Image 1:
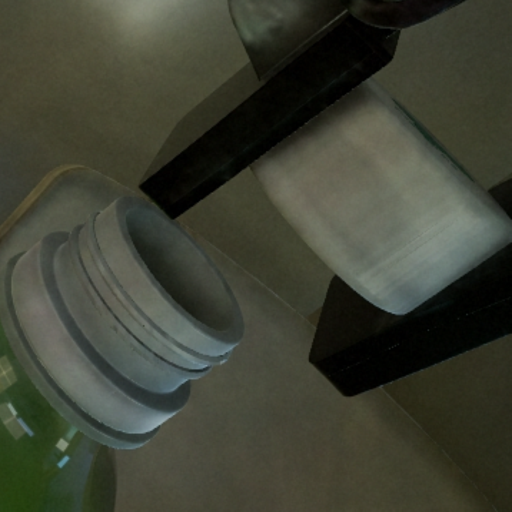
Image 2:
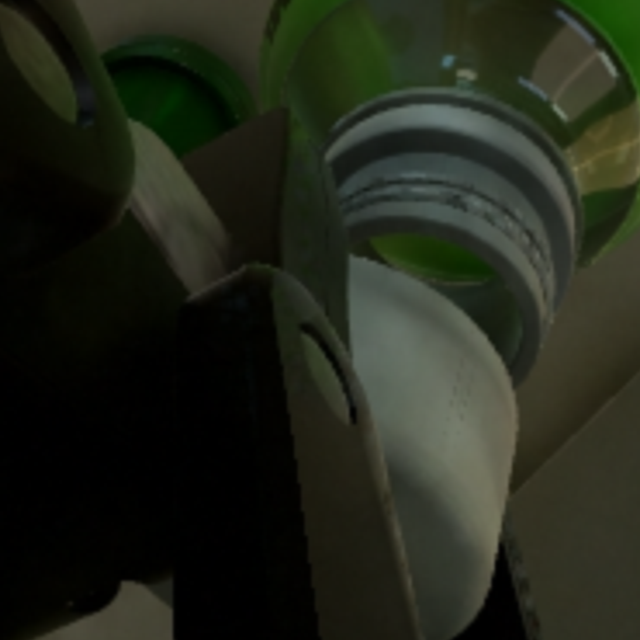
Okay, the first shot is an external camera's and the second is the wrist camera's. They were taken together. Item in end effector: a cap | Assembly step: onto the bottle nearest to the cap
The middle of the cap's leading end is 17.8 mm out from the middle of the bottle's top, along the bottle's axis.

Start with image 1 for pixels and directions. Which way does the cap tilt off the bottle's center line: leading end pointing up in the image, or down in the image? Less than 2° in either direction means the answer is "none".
none
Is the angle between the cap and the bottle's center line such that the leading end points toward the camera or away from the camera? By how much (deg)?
0°
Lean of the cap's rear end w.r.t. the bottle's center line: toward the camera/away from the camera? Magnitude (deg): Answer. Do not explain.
0°
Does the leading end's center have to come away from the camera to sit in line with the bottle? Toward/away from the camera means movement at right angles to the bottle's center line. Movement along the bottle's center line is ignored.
no
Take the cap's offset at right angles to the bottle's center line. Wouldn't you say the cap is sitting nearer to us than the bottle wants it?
No
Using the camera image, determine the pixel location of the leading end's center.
(318,222)
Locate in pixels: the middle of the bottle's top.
(181,265)
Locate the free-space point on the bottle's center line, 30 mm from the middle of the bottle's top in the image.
(356,126)
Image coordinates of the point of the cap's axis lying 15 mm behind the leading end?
(413,149)
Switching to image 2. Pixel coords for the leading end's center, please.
(337,396)
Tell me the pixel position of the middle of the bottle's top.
(415,325)
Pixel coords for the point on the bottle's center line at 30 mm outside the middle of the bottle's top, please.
(347,562)
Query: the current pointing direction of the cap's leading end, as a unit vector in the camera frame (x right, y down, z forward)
[0.21, -0.63, 0.75]
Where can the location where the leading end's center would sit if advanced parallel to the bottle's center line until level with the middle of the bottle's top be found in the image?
(381,272)
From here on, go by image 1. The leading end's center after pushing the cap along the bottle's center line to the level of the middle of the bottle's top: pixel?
(216,299)
